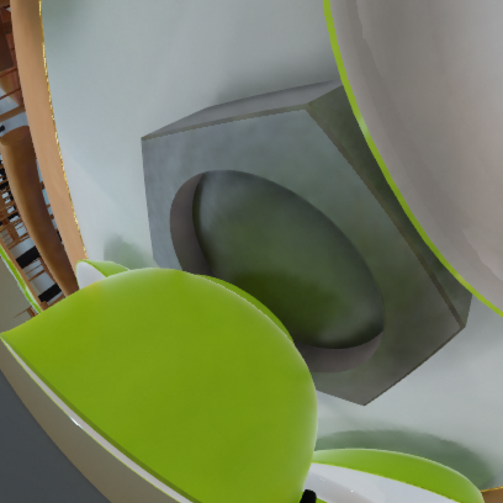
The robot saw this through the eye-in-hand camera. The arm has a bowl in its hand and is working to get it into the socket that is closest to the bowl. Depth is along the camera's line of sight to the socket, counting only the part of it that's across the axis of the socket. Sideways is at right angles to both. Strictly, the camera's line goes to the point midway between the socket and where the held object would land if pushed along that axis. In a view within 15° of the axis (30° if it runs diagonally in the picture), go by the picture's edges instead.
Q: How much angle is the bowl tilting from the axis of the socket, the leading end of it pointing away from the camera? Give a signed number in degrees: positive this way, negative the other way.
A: 6
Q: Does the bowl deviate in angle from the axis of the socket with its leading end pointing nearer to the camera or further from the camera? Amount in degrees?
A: 6 degrees further
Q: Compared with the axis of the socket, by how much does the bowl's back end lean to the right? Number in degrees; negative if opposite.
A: 5
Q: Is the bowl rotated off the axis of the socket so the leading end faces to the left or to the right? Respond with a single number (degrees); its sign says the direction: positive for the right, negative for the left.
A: -5
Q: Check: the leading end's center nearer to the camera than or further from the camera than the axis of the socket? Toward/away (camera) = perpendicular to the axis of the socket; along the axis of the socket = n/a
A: further
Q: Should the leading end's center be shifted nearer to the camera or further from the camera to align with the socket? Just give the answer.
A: nearer
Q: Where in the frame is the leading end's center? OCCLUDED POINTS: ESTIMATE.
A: x=228, y=332
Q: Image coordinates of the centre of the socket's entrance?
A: x=260, y=288
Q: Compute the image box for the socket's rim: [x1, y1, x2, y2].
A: [169, 169, 384, 372]
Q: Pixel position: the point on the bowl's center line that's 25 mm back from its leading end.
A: x=193, y=377
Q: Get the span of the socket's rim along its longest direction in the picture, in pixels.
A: 255
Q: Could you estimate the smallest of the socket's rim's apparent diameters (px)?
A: 149
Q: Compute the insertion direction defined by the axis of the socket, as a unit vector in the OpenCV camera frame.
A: [0.60, -0.50, 0.62]
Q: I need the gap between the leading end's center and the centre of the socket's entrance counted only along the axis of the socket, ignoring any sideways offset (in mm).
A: 7
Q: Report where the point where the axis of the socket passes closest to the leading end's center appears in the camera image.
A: x=249, y=300
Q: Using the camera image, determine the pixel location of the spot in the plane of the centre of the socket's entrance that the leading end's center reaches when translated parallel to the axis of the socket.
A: x=238, y=321
